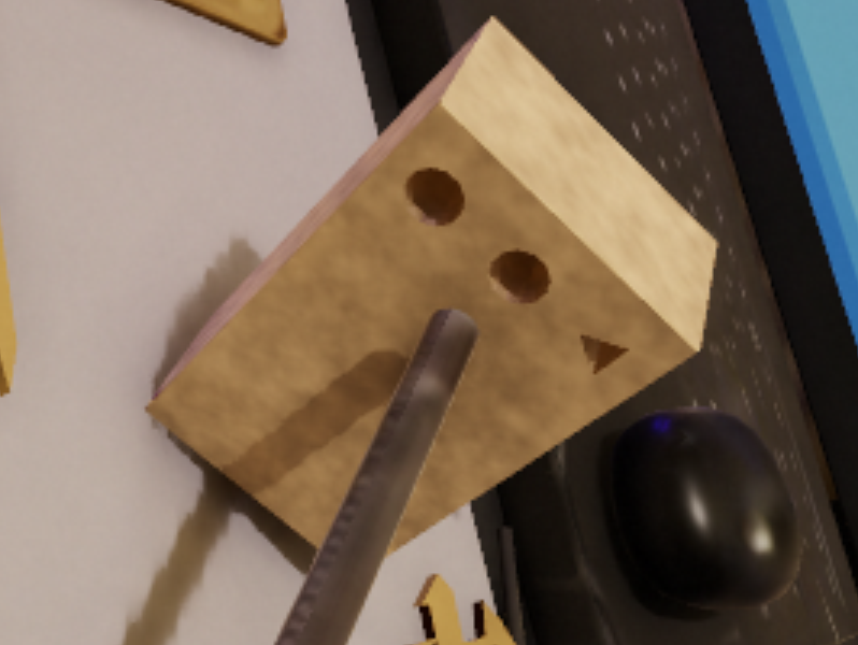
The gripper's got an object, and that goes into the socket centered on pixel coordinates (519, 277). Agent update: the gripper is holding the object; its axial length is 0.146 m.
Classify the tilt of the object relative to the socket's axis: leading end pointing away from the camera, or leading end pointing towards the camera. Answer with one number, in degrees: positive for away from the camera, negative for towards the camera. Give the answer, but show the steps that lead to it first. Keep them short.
If it were straight, the object would be seen about 37° from end-on
It's seen about 45° from end-on
Its rear end leans 45 - 37 = 8° away from the camera, so its leading end points towards the camera
=> -8

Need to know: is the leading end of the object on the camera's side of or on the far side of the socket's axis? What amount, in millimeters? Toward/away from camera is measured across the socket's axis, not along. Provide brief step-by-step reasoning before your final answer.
Leading end at (453, 329), socket at (519, 277)
Gap along the axis ≈ 4.2 mm
Pushed straight in, it lands at (460, 313)
Its miss has a component of 55.4 px away from the camera
Scale that way ≈ 5.67 px/mm
Offset = 55.4 / 5.67 = 9.8 mm
=> far side, 9.8 mm

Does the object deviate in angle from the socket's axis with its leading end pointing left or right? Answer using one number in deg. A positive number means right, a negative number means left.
1

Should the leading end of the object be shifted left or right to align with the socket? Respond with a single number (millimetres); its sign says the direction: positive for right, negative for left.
5.9

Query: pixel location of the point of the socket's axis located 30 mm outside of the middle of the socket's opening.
(470, 401)

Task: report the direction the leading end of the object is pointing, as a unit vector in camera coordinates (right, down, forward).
[0.34, -0.73, 0.60]

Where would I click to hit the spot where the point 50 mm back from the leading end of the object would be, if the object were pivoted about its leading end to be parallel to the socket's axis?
(350, 565)

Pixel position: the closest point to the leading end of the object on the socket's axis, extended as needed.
(513, 293)
